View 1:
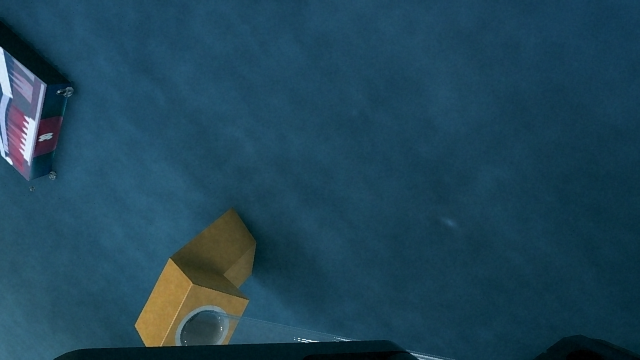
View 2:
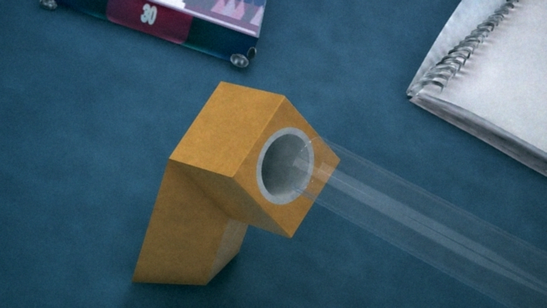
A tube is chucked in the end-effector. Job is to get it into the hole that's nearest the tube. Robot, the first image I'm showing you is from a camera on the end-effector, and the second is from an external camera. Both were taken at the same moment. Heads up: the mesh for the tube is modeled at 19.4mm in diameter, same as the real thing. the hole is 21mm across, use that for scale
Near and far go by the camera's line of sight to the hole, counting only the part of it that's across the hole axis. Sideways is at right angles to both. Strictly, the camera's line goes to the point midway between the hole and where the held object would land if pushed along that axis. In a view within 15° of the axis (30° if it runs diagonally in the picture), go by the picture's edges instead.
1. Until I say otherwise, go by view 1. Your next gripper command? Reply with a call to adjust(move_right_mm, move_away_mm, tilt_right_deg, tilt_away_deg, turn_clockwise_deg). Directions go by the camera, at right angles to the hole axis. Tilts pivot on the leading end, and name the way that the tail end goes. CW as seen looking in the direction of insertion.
adjust(0.3, 4.3, -19, 7, 0)
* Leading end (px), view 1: (202, 332)
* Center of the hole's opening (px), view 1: (203, 331)
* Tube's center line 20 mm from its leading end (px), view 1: (229, 339)
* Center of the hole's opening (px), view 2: (285, 166)
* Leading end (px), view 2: (307, 163)
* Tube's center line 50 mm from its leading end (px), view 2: (437, 232)
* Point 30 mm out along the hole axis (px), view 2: (352, 184)
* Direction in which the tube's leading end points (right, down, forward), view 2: [-0.78, -0.41, 0.47]
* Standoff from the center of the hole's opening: 6 mm
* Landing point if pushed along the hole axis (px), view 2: (295, 159)
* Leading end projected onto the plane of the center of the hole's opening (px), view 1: (197, 326)
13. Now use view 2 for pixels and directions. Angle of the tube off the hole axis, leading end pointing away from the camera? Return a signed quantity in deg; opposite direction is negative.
-17
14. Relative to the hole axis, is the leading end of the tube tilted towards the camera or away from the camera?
Towards
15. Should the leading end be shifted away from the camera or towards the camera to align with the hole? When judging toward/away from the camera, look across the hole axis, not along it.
Towards
